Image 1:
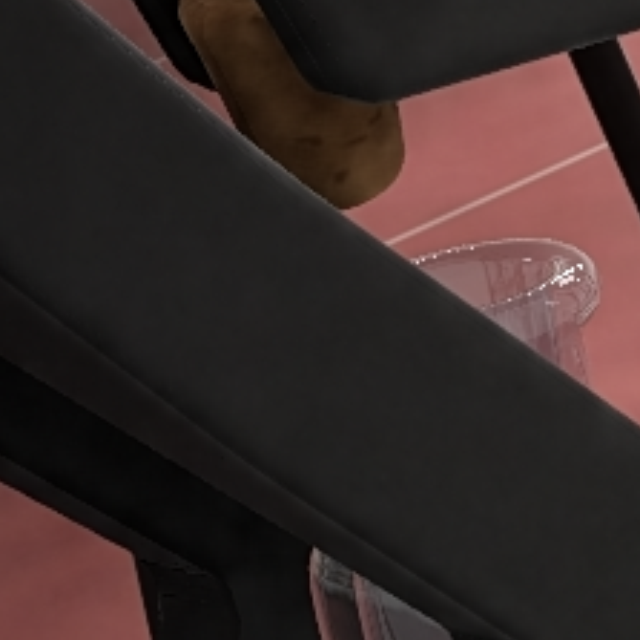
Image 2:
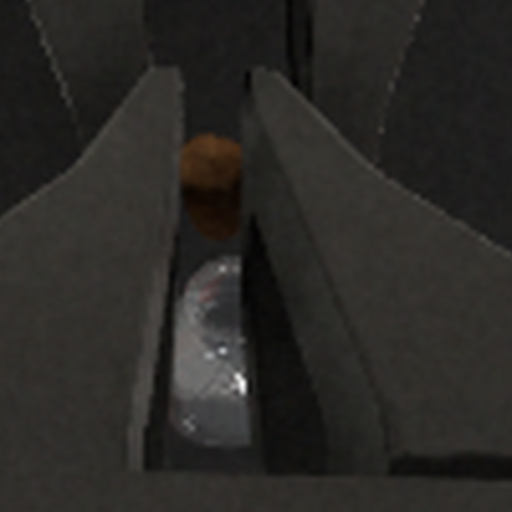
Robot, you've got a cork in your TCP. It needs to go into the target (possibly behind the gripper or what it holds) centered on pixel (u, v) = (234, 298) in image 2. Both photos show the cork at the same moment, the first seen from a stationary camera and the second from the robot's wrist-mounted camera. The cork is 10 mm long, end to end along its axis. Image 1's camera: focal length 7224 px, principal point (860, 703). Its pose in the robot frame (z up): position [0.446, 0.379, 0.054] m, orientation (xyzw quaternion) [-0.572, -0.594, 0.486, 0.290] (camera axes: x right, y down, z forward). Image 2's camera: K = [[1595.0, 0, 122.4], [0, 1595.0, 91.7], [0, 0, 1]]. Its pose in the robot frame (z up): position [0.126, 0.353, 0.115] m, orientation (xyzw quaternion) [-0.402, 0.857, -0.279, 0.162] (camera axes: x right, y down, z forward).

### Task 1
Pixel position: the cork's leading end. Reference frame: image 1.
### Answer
(341, 189)
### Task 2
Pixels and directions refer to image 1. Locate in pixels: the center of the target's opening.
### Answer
(464, 281)
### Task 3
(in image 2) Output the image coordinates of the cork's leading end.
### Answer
(220, 224)
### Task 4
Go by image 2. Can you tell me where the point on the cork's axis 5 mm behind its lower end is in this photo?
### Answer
(213, 193)
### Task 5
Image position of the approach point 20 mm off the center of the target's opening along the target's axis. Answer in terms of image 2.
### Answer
(234, 189)
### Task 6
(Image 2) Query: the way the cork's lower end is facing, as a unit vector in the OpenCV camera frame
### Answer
[0.18, 0.69, 0.70]
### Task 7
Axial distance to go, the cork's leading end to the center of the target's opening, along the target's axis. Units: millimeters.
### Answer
5.9 mm
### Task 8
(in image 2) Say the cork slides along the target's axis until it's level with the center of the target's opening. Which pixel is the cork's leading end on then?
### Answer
(220, 255)
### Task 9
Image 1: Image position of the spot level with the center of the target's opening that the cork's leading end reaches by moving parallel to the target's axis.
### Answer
(377, 333)
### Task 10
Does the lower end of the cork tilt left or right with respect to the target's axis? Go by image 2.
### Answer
right
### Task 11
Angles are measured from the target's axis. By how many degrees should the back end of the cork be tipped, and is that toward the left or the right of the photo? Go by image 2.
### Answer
8°, toward the right.
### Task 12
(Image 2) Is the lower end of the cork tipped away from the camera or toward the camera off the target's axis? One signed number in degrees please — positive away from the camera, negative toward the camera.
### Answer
-6
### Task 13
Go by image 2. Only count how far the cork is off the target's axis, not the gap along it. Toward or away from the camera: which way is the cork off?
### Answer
Away from the camera
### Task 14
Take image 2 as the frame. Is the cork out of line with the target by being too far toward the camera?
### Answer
No
